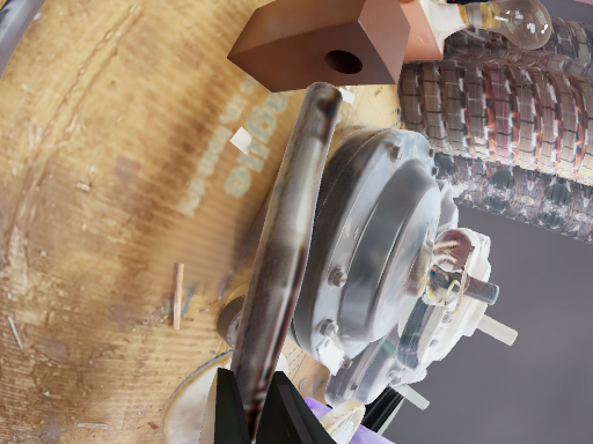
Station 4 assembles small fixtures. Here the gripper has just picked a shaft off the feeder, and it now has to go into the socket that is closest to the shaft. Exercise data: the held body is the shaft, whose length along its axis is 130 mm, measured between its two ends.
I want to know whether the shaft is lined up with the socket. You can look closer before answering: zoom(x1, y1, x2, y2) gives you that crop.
zoom(200, 0, 480, 280)
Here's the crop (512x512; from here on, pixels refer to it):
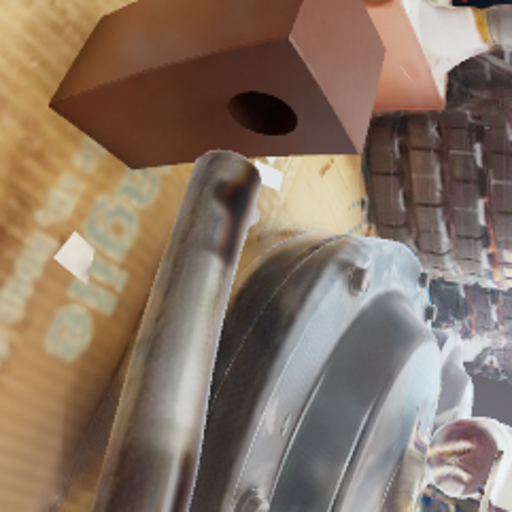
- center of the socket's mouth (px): [262, 114]
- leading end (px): [229, 165]
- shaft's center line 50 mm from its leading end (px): [168, 403]
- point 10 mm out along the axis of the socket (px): [249, 149]
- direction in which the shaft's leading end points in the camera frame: [0.24, -0.96, 0.18]
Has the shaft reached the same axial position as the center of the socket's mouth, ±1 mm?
no
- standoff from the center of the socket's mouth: 16 mm
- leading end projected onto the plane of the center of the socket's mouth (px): [251, 109]
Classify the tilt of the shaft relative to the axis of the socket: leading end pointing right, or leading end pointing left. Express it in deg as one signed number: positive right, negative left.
-5
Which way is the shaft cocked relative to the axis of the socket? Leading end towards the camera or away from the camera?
away
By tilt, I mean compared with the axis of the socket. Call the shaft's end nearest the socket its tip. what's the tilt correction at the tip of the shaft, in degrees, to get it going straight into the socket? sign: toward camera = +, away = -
+10°
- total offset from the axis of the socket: 3 mm
